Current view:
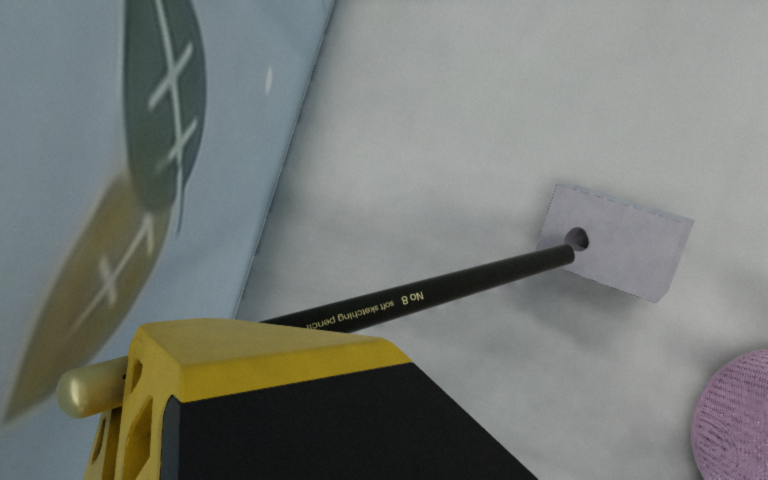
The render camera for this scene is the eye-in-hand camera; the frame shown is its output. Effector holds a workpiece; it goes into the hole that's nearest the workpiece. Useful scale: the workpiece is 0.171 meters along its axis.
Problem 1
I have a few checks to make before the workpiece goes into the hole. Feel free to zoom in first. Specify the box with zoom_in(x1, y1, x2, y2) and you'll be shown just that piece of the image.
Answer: zoom_in(490, 190, 610, 310)
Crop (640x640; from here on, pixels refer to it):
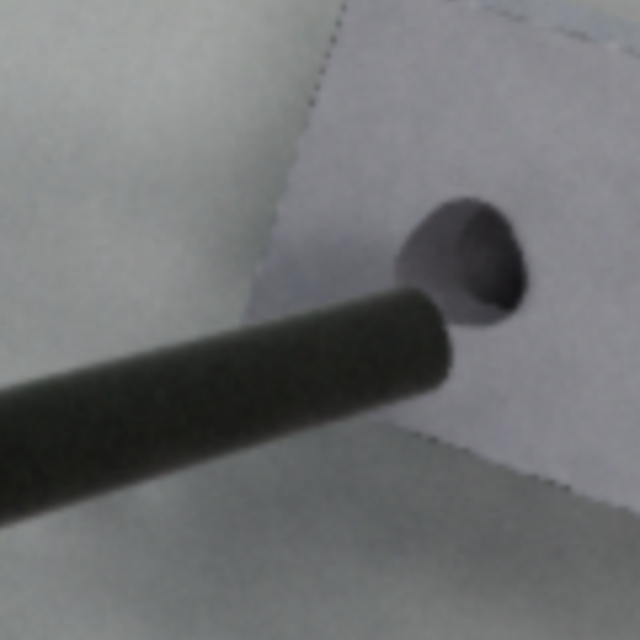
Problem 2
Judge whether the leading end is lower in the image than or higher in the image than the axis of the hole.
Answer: lower
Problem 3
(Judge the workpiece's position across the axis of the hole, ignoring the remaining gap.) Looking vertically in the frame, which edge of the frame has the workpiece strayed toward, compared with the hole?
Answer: The bottom edge
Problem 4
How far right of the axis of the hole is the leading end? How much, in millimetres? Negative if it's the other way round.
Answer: 3.2
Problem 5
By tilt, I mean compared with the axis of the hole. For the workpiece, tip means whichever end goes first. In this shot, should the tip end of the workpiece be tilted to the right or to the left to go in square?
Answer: It should be tilted to the left.
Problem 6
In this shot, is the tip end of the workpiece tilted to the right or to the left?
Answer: It's tilted to the right.
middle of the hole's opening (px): (462, 265)
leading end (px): (400, 343)
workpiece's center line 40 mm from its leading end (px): (93, 431)
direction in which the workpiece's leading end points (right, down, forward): [0.64, -0.11, 0.76]
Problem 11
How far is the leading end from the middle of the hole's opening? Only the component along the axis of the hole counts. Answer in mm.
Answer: Hard to tell when looking along the axis: roughly 19 to 46 mm. A side view would settle it.
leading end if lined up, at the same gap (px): (352, 289)
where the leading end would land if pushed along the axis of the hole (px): (506, 313)
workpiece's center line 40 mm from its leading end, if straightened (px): (208, 396)
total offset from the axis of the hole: 4.6 mm
